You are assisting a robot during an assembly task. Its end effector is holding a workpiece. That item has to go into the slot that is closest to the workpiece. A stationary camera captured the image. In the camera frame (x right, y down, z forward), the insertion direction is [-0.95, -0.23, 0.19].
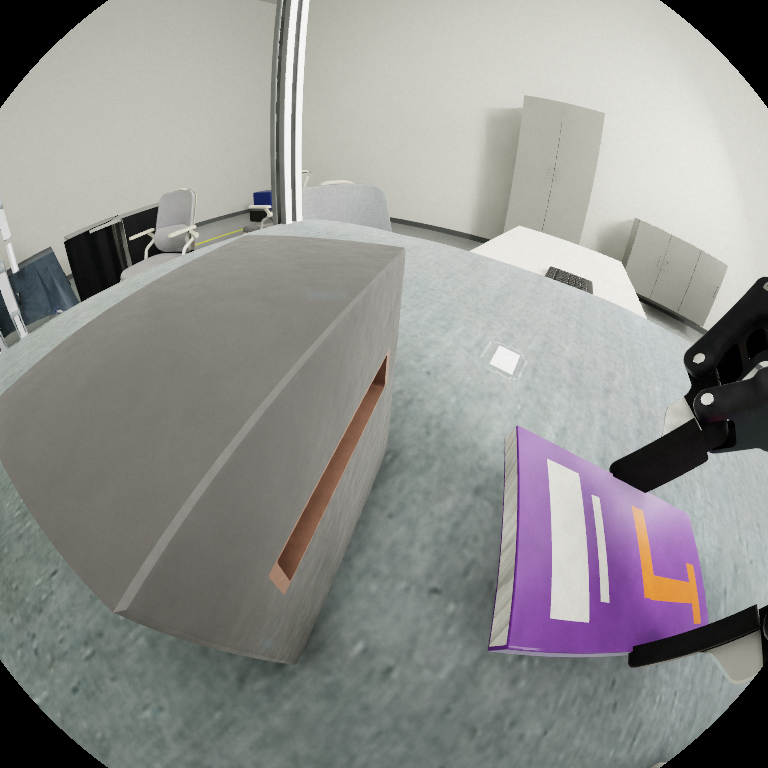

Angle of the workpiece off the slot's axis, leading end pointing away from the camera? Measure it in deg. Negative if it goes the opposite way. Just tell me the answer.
-16.0

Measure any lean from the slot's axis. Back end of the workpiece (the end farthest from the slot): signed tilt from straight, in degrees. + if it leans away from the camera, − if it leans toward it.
16.0°

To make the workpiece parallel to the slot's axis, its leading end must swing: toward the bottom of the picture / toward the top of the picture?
Down

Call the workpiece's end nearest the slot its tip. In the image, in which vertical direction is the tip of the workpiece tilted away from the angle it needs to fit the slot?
Up

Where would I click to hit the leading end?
[509, 522]

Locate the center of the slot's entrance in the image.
[346, 449]

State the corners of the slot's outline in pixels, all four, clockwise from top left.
[387, 354], [384, 386], [290, 581], [276, 562]

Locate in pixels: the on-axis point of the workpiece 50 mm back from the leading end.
[625, 559]

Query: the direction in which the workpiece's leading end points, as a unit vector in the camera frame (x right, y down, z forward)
[-0.90, -0.43, -0.04]

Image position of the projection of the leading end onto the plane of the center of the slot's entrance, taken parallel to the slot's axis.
[338, 478]
